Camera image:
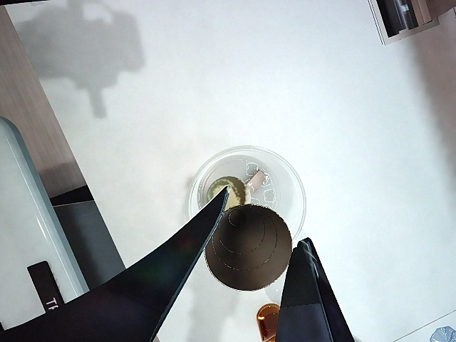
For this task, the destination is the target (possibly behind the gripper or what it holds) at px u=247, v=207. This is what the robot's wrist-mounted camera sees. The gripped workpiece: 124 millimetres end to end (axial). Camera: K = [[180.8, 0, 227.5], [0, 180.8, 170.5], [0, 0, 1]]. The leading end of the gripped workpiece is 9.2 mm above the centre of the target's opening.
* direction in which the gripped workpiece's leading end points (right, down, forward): [-0.08, -0.05, 1.00]
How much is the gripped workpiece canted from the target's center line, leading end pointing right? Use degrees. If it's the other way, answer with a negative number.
0
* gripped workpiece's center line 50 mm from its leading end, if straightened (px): (233, 208)
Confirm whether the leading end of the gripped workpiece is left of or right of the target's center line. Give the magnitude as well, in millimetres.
left, 24.5 mm
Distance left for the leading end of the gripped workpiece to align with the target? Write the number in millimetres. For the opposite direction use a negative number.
-24.5
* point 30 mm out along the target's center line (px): (252, 214)
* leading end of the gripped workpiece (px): (228, 198)
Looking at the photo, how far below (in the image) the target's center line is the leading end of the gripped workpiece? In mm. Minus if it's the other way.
-13.3
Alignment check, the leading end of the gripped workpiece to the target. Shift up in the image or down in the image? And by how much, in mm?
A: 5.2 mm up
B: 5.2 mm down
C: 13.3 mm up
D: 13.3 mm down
D
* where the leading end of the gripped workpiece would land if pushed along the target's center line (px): (227, 197)
